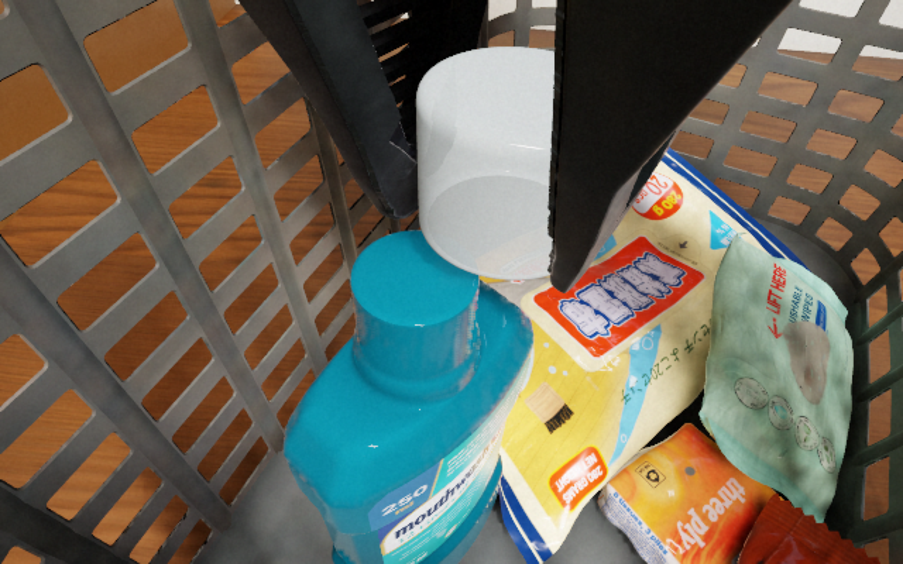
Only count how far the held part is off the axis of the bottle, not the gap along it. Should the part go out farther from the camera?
No
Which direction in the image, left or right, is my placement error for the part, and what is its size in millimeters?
Right, 17.0 mm
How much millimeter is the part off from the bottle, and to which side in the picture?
17.0 mm to the right
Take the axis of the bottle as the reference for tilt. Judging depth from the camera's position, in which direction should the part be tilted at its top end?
Toward the camera's position
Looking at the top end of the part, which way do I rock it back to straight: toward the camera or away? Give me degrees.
Toward the camera, 4°
